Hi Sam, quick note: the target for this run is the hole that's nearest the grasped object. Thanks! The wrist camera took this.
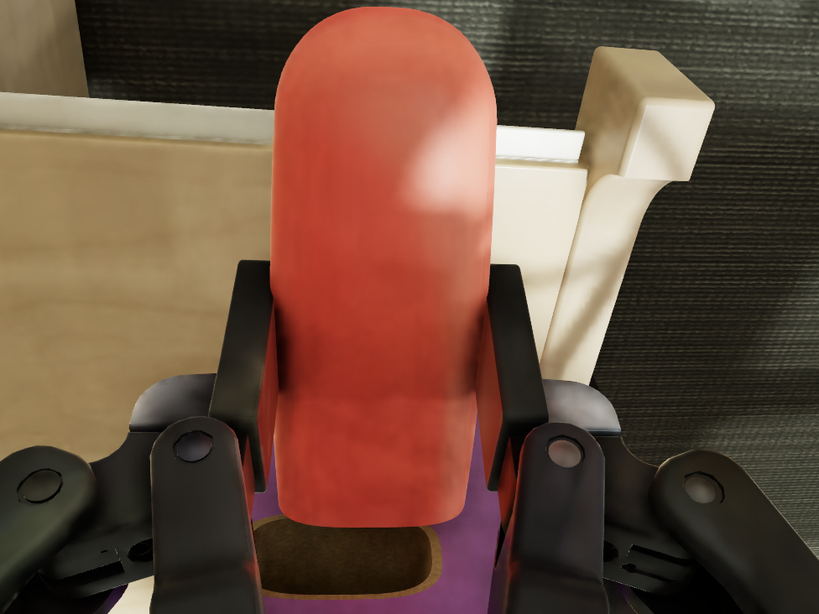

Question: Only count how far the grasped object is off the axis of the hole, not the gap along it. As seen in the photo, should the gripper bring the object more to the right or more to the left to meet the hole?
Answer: It should bring it more to the left.
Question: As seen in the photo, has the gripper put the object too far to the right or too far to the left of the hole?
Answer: It has put it too far to the right.
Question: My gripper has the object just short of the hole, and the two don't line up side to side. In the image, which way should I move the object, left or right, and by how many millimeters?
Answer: Left, 6.9 mm
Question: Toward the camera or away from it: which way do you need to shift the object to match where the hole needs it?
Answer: Toward
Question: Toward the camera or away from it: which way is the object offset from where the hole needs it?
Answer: Away
